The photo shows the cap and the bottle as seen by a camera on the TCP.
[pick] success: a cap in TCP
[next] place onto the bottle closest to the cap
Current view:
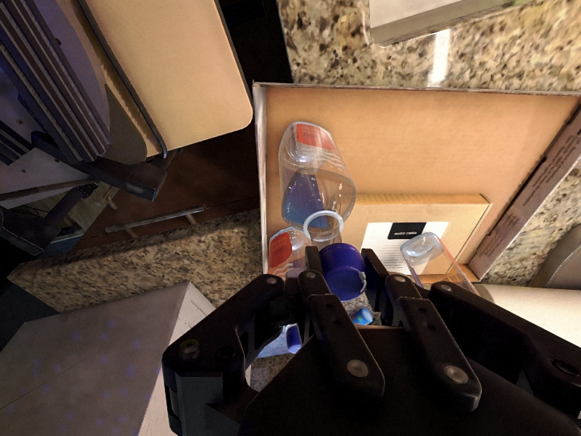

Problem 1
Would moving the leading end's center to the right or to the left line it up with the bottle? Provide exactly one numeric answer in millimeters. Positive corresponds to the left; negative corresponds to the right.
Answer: 4
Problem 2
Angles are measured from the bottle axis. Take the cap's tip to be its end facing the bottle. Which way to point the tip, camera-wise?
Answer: Toward the camera.
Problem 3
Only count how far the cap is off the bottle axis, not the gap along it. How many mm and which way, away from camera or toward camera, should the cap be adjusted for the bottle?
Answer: 16 mm away from the camera.
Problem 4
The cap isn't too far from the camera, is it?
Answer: No, it isn't.
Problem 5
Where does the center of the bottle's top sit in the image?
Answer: (327, 243)
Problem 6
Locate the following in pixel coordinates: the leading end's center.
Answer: (337, 260)
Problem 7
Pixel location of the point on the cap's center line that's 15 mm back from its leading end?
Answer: (341, 277)
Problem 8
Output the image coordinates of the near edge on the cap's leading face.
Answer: (333, 242)
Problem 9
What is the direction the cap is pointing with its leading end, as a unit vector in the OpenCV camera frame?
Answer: [0.00, -0.52, 0.85]
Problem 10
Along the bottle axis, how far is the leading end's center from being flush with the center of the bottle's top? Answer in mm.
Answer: 32 mm
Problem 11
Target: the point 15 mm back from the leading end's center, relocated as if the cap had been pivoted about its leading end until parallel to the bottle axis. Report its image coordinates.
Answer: (342, 280)
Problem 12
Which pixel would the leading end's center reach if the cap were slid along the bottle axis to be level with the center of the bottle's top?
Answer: (329, 227)
